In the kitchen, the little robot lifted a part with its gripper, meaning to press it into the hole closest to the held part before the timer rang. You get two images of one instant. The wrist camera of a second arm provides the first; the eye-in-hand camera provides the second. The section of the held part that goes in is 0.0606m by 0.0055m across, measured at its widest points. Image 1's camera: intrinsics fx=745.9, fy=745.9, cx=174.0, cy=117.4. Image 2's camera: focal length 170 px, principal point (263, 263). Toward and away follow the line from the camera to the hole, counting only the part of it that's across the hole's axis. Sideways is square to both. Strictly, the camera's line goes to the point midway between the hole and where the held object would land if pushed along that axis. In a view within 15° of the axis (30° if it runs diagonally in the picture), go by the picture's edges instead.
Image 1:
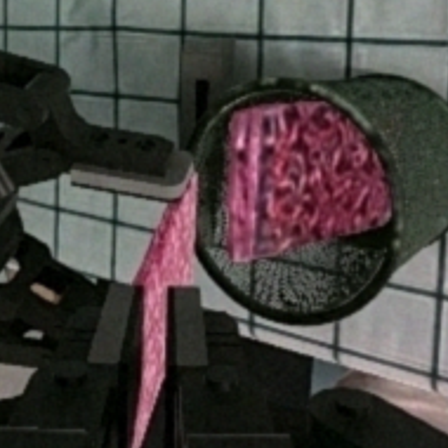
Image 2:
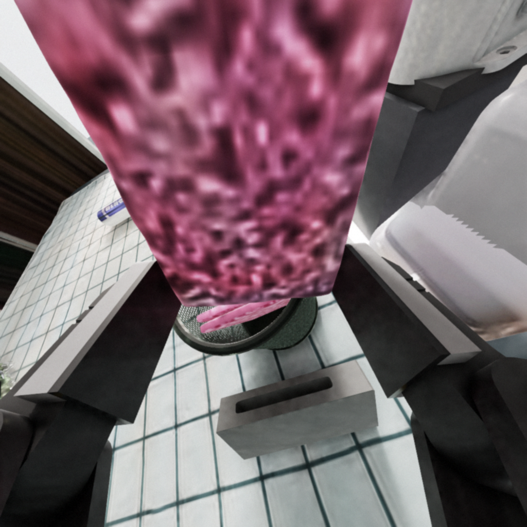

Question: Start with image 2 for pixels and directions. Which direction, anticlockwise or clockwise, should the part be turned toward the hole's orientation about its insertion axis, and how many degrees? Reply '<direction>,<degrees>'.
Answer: anticlockwise,3
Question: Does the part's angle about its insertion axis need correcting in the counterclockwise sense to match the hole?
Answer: Yes.
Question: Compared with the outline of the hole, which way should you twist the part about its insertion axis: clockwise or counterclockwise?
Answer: Twist it counterclockwise.
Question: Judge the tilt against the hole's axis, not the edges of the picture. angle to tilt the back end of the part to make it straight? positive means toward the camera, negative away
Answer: -16°
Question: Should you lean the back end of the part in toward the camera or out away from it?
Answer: away
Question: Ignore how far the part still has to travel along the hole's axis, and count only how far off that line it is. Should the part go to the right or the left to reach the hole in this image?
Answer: The left
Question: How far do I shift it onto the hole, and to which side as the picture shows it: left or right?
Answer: 10.4 mm to the left
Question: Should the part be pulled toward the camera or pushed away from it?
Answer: pushed
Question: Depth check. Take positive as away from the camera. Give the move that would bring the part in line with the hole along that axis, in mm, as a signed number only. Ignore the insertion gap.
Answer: +6.3
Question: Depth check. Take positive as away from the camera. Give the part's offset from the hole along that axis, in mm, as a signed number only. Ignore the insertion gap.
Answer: -6.3
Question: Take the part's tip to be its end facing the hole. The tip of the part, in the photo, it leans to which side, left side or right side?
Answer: left
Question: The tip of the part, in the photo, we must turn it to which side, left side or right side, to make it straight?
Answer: right
